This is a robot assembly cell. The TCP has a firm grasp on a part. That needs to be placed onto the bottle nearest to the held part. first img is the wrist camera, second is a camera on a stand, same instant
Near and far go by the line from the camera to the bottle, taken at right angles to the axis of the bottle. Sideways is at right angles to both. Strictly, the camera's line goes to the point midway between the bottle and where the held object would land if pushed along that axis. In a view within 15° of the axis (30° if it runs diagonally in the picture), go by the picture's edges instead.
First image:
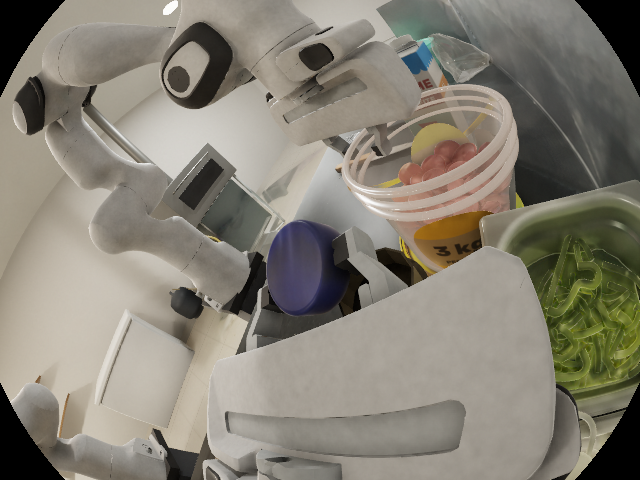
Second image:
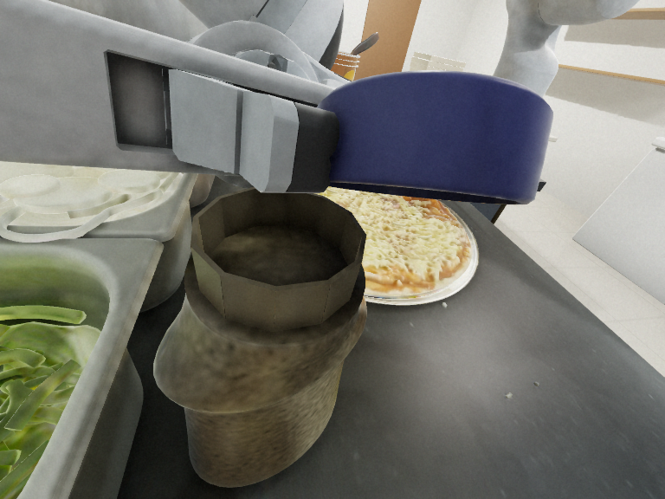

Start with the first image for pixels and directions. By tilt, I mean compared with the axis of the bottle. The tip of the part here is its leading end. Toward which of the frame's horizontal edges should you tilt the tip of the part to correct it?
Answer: Toward the bottom edge
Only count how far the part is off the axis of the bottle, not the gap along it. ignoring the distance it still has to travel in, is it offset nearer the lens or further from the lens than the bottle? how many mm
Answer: further from the lens, 30.2 mm
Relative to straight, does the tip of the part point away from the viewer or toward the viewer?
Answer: away
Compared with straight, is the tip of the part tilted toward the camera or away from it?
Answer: The tip is tilted 14° away from the camera.
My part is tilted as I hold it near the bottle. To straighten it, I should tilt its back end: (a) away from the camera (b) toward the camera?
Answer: a
